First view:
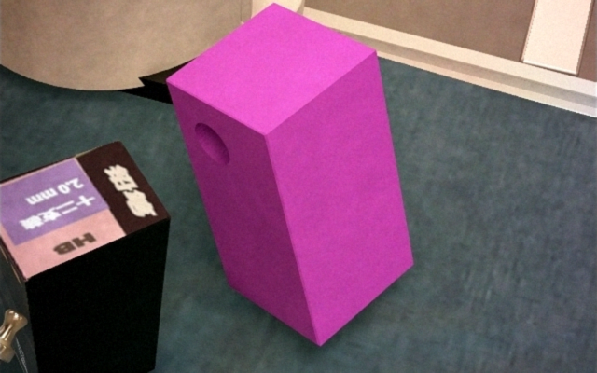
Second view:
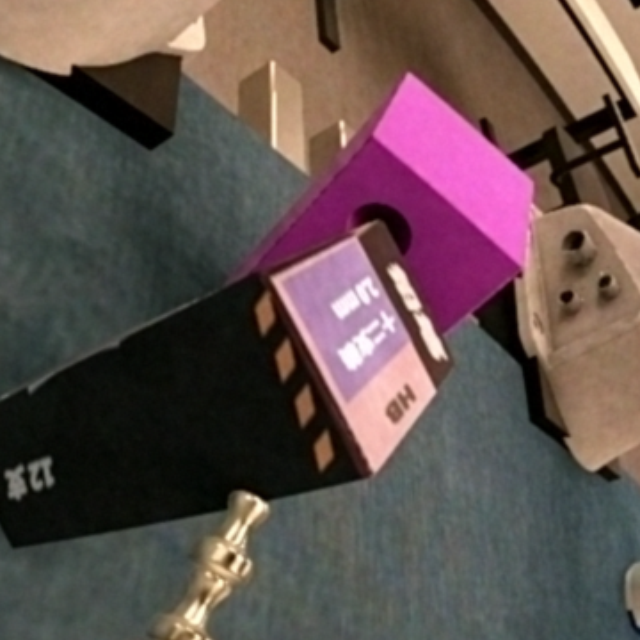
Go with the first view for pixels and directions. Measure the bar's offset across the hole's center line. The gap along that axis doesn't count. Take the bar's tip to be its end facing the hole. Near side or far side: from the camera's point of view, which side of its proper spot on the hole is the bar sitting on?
Far side
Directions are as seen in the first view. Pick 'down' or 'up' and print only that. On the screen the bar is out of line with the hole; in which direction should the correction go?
up
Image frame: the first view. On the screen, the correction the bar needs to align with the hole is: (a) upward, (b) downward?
(a) upward
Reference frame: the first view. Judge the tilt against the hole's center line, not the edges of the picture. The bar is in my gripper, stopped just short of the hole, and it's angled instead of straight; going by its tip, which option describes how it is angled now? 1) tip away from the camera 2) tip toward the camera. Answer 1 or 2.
2
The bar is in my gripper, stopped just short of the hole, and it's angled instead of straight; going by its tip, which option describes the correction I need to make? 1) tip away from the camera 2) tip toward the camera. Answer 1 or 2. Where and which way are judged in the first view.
1
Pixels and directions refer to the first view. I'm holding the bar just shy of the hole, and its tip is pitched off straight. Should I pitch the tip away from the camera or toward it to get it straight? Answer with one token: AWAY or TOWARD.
AWAY
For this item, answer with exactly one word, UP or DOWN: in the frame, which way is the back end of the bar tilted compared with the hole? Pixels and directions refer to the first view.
DOWN
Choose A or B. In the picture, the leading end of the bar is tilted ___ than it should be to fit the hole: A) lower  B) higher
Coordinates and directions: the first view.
B
